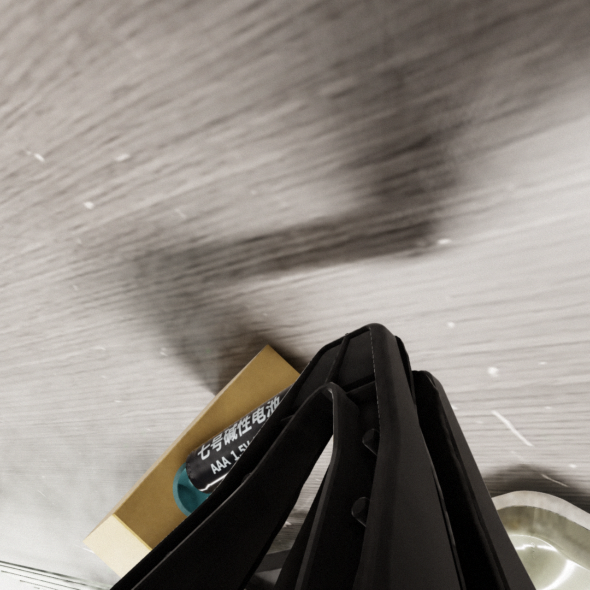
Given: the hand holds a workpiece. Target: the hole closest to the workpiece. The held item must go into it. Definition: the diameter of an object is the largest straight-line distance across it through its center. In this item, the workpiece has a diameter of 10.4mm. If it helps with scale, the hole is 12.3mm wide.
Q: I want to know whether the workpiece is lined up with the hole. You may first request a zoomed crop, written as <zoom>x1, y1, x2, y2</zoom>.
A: <zoom>150, 390, 310, 550</zoom>
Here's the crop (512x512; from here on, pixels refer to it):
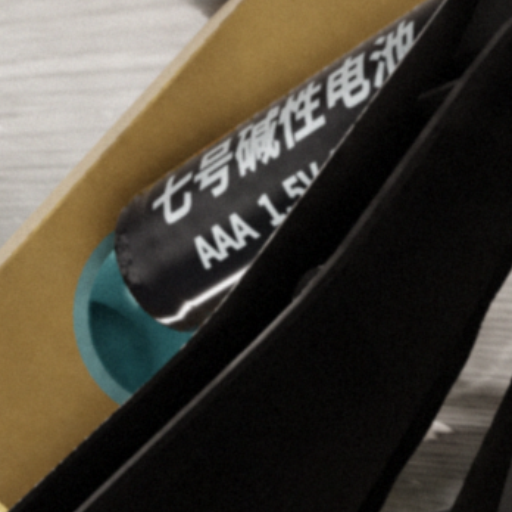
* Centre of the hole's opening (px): (174, 314)
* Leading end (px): (166, 264)
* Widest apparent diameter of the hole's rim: 181 px
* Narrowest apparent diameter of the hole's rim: 169 px
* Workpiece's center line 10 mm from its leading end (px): (263, 202)
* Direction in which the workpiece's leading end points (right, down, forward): [-0.71, 0.53, 0.46]
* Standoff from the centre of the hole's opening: 3.1 mm
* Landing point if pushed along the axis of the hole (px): (154, 274)
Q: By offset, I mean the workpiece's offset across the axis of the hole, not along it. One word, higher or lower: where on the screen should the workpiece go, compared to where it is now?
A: lower
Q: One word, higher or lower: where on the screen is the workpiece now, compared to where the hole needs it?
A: higher
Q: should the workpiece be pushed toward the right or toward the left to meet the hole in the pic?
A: toward the right
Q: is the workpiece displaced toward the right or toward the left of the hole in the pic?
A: toward the left
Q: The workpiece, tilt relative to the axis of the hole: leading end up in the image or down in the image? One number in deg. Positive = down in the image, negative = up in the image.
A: 15
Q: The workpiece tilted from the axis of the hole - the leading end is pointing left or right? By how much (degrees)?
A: Left, 23°
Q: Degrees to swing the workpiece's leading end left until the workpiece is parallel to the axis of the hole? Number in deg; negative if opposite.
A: -23
